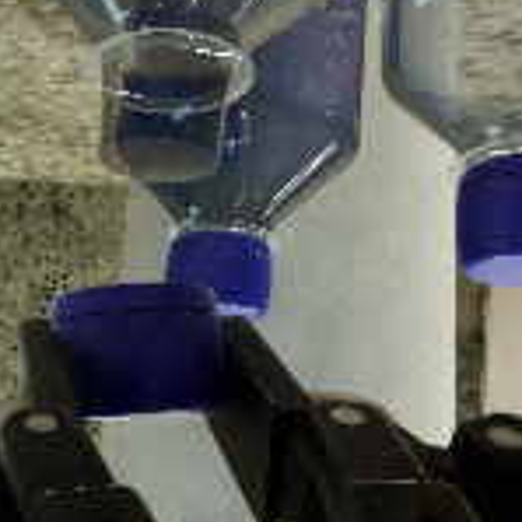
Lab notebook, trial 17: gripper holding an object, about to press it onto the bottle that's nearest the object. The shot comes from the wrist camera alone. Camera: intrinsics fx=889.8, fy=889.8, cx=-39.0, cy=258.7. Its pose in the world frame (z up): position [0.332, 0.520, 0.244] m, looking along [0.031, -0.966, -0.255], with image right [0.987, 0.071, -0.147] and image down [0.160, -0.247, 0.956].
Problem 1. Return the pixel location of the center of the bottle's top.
x=157, y=161
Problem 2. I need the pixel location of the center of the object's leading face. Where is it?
x=131, y=295
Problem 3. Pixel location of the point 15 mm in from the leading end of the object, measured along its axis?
x=137, y=378
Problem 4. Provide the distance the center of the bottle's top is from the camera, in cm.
17.7 cm
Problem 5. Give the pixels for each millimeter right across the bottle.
5.3
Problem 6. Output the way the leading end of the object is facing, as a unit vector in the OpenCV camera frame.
[-0.04, -0.98, 0.19]
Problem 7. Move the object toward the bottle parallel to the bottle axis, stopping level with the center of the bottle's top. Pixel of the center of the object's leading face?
x=145, y=153
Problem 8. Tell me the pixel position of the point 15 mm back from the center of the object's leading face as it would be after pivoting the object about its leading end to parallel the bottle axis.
x=122, y=376
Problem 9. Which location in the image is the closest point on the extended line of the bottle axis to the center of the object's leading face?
x=144, y=301
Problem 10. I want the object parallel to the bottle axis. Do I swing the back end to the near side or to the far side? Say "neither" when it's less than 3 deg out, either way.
Near side
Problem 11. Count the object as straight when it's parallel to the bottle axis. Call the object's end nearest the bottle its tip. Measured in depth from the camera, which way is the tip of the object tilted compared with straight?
Toward the camera
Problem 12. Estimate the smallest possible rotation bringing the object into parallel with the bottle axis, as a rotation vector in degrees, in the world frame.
[-3, -11, 0]
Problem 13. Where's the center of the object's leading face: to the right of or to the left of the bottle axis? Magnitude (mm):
2.5 mm left
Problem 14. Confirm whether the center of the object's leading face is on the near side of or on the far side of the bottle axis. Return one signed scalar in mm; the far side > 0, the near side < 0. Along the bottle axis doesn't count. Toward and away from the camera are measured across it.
-3.7
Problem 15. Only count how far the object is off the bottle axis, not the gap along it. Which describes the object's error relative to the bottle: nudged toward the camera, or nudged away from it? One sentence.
It's nudged toward the camera.
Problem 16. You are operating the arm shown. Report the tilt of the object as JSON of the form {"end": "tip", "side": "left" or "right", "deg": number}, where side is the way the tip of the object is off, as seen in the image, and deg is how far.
{"end": "tip", "side": "left", "deg": 10}
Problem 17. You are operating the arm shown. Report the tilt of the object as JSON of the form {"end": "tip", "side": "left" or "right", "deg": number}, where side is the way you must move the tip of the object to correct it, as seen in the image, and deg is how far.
{"end": "tip", "side": "right", "deg": 10}
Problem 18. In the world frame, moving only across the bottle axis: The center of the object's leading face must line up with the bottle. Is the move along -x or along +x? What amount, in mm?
3.3 mm +x
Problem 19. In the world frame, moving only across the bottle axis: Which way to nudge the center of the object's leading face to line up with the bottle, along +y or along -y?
-y
